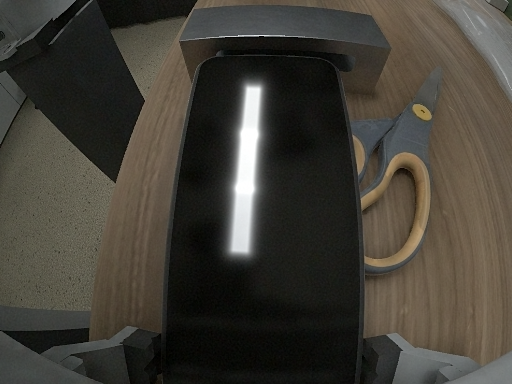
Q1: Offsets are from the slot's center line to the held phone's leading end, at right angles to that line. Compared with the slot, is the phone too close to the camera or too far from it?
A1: Too close
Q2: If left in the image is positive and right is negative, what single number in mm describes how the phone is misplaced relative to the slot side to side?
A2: +10.4 mm
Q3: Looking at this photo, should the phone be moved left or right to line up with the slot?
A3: It should be moved right.
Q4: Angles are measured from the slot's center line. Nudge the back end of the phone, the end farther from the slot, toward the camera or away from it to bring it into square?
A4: Toward the camera
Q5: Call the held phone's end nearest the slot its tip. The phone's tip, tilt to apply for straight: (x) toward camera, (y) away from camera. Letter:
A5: y
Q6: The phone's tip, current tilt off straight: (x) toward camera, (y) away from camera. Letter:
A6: x
